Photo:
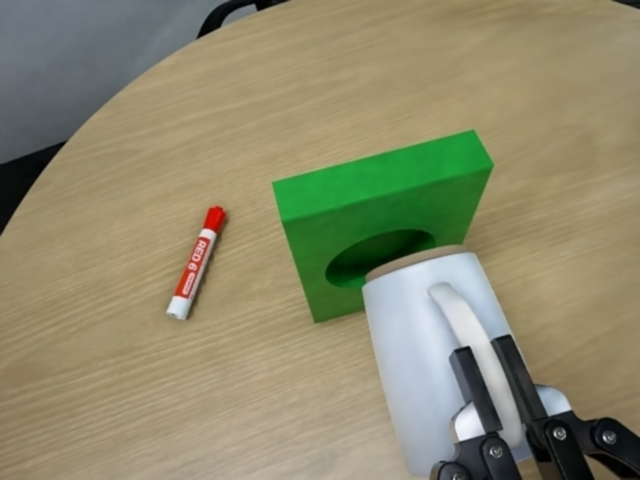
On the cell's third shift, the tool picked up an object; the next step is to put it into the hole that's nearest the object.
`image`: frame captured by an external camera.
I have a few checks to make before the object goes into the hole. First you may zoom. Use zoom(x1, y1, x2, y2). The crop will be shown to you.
zoom(180, 50, 540, 410)
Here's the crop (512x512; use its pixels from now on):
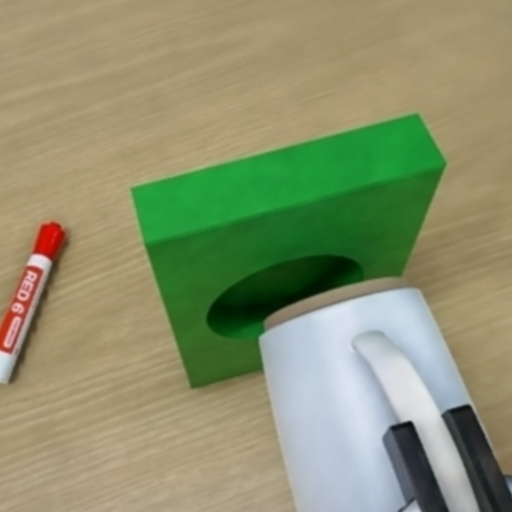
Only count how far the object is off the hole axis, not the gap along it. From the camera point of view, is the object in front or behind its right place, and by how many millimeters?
In front, 9 mm
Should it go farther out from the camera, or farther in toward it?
Farther out from the camera, 9 mm.
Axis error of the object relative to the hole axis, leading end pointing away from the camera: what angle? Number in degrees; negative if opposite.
-14
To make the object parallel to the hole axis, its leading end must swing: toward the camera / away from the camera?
away
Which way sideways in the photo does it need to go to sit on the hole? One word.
left
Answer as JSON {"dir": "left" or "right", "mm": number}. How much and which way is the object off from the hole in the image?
{"dir": "right", "mm": 22}
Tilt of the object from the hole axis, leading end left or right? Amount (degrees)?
3 deg right
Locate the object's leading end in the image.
[332, 302]
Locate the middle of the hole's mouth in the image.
[285, 300]
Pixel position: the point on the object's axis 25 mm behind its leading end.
[349, 351]
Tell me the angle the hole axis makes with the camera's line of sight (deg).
66
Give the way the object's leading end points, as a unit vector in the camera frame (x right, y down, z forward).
[-0.26, -0.93, 0.26]
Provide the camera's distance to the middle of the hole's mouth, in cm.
32.8 cm
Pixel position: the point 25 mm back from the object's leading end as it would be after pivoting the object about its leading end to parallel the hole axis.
[351, 348]
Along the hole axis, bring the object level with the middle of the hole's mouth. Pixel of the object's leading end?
[323, 278]
